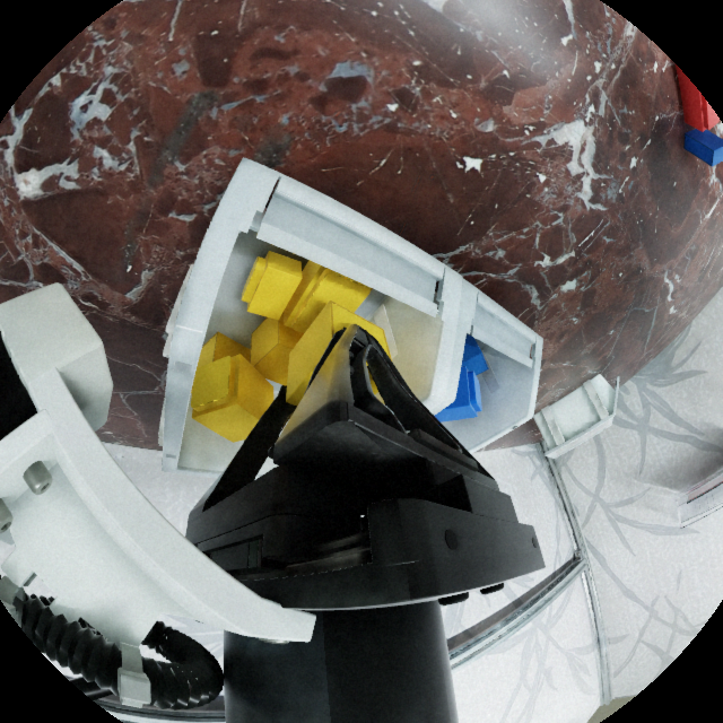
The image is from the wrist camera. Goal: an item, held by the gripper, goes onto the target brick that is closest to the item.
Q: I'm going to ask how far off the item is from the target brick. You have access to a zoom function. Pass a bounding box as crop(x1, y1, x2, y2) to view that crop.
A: crop(240, 240, 400, 400)
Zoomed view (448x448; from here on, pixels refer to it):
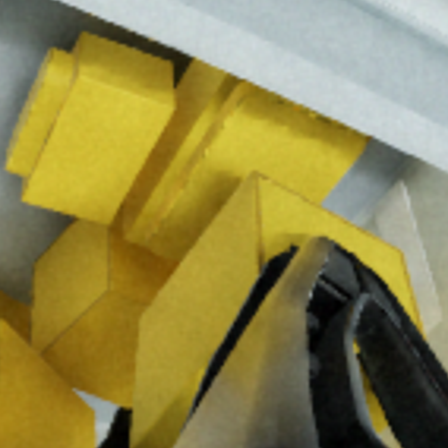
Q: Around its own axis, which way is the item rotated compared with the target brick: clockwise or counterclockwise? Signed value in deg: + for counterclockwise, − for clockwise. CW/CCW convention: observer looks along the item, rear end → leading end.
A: -4
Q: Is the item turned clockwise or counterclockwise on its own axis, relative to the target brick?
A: Clockwise
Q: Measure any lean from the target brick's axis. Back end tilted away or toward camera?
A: toward
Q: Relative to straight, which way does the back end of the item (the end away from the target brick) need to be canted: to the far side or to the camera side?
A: Far side
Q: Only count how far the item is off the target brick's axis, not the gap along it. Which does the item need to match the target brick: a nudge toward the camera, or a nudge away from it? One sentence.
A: It needs a nudge toward the camera.
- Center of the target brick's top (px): [252, 197]
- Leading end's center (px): [267, 284]
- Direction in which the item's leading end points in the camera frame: [-0.11, -0.70, 0.71]
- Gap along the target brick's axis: 1.7 cm
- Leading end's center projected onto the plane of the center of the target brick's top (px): [256, 218]
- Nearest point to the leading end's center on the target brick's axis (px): [264, 263]
